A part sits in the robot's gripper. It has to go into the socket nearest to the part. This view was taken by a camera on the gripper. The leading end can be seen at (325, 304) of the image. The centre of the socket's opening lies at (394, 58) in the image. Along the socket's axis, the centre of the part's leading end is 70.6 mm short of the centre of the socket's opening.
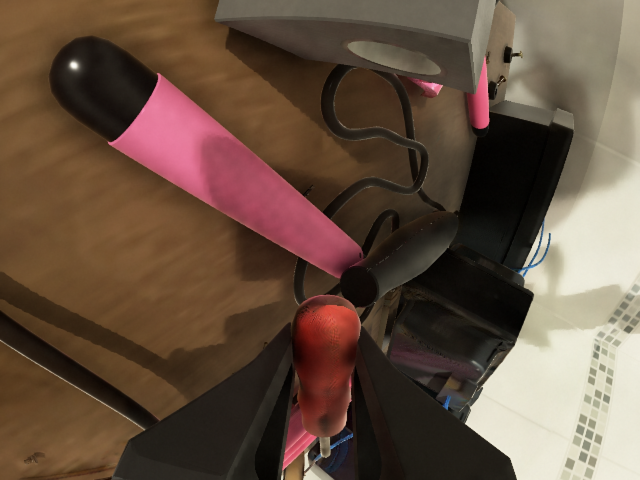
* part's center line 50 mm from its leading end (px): (325, 405)
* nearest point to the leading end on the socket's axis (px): (326, 304)
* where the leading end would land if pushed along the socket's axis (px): (393, 58)
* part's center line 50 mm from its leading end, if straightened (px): (294, 406)
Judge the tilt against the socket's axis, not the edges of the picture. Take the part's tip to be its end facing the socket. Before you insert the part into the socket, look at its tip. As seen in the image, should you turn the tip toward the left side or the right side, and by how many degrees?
The right side, 13 degrees
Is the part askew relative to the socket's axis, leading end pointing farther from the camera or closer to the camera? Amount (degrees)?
closer, 5°
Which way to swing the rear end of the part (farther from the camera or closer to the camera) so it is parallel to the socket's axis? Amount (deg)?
closer, 5°
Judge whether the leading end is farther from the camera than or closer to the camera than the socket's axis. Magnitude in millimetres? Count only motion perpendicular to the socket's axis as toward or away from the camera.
closer, 0.2 mm
